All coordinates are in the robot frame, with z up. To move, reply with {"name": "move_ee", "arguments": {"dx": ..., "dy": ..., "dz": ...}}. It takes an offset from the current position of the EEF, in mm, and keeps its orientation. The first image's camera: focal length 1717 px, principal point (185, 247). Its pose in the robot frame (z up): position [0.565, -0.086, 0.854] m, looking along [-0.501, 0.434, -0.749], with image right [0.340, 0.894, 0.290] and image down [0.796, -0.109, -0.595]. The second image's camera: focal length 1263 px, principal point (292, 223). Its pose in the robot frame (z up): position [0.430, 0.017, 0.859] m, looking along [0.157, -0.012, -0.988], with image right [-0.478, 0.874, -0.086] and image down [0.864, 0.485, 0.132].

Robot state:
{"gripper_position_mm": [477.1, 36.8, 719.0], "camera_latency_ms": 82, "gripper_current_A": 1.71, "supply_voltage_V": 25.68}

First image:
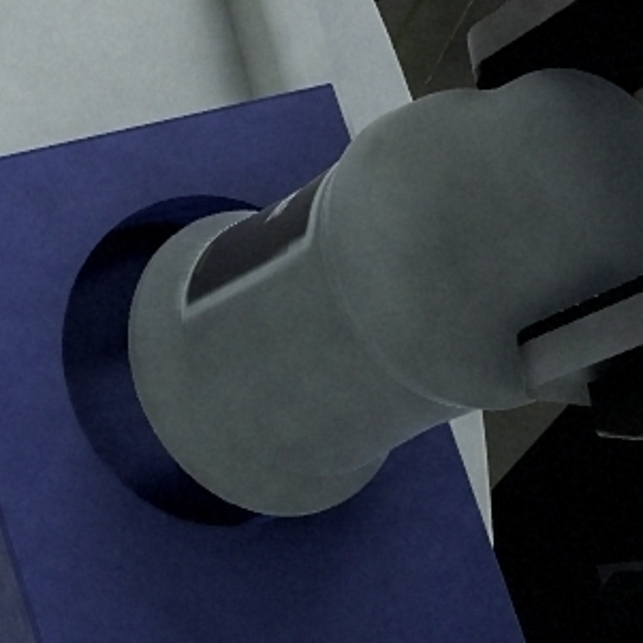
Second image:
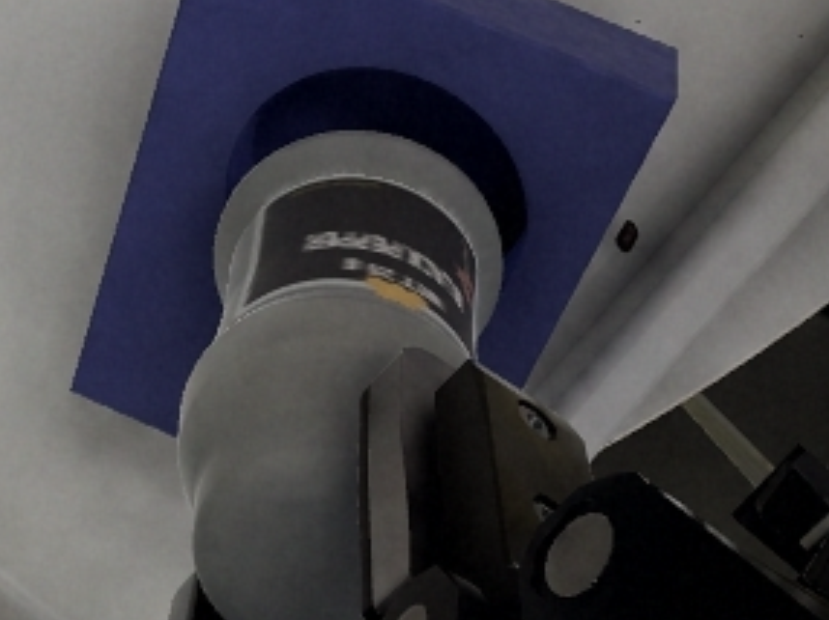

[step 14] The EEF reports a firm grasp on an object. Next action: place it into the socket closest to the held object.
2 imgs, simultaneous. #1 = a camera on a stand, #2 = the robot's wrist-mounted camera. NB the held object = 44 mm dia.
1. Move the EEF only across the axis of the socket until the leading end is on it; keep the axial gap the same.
{"name": "move_ee", "arguments": {"dx": -2.8, "dy": -1.4, "dz": 1.2}}
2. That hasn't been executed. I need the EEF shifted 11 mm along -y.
{"name": "move_ee", "arguments": {"dx": 0.0, "dy": -11.0, "dz": 0.0}}
